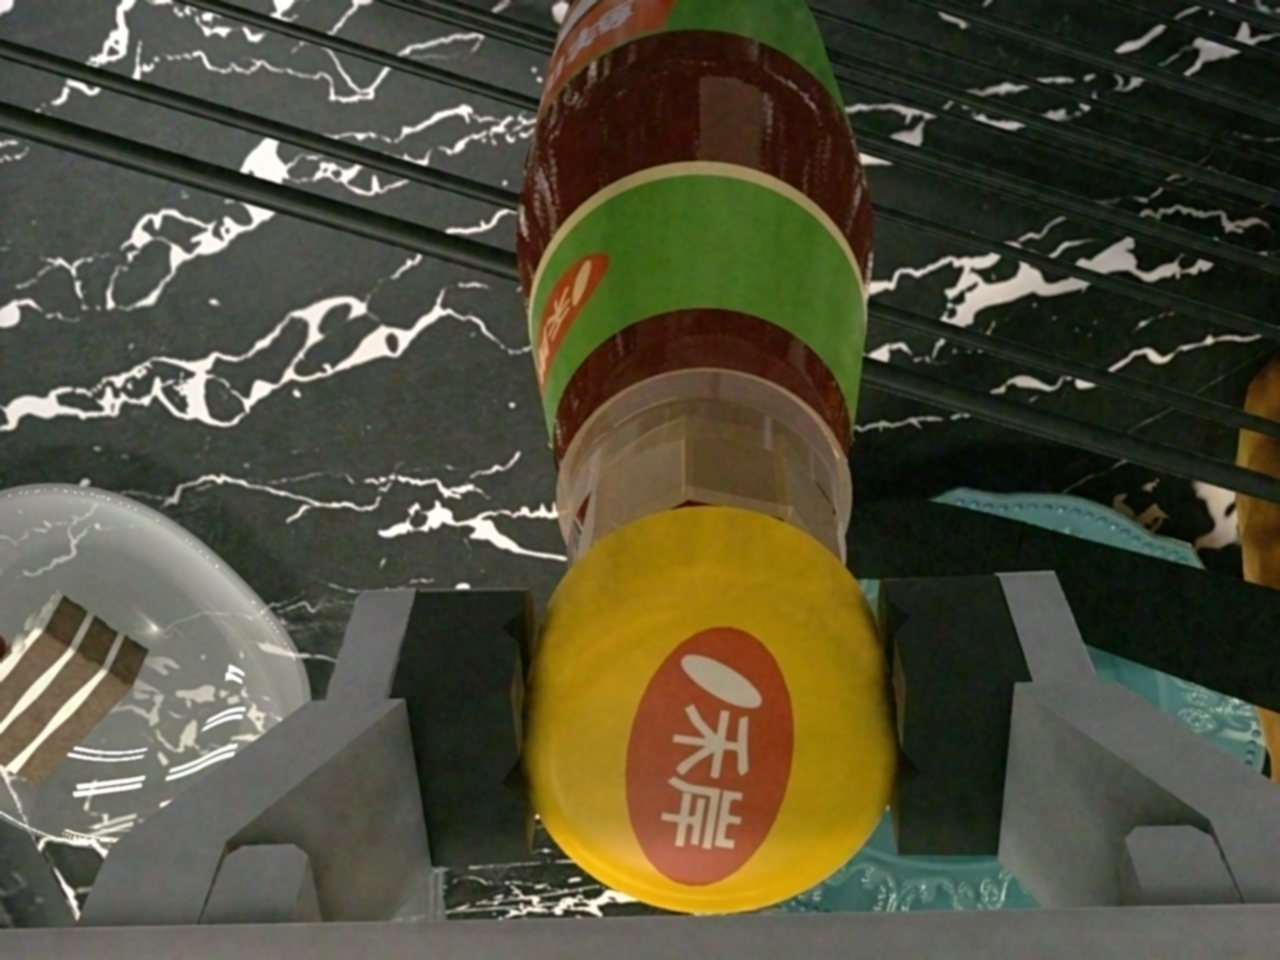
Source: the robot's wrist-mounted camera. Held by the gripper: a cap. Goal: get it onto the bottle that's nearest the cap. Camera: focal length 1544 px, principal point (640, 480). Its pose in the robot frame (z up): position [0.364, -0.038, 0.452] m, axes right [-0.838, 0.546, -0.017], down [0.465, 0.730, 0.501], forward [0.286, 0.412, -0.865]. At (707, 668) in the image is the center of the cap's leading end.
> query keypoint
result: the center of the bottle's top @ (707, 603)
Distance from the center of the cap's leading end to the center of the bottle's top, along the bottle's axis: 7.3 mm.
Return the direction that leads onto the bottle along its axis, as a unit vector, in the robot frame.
[0.00, 0.00, -1.00]

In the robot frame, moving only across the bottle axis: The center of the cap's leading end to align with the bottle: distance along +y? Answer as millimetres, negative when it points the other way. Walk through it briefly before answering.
Move right ≈ 0.2 mm, along [-0.86, 0.50, 0.00]
Move to the far side ≈ -2.0 mm, along [0.50, 0.86, 0.00]
y: 0.2 × 0.5 + -2.0 × 0.86 = -1.6 mm
Answer: -1.6

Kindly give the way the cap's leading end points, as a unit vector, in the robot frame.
[0.10, 0.18, -0.98]

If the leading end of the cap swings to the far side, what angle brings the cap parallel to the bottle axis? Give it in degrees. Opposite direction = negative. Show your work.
If it were straight, the cap would be seen about 37° from end-on
It's seen about 25° from end-on
Its tail end leans 37 - 25 = 12° to the near side, so its leading end points to the far side
Answer: -12

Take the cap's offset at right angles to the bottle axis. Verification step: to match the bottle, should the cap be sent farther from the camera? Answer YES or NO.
NO

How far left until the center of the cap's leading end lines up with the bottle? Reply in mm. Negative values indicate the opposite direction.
-0.2

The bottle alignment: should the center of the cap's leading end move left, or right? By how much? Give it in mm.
Right, 0.2 mm

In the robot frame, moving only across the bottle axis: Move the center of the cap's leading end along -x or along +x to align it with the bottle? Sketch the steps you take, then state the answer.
Move right ≈ 0.2 mm, along [-0.86, 0.50, 0.00]
Move to the far side ≈ -2.0 mm, along [0.50, 0.86, 0.00]
x: 0.2 × -0.86 + -2.0 × 0.5 = -1.2 mm
Answer: -x
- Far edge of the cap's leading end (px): (713, 820)
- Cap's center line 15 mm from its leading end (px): (709, 747)
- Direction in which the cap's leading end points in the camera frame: [0.03, -0.31, 0.95]
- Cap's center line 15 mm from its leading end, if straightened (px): (711, 780)
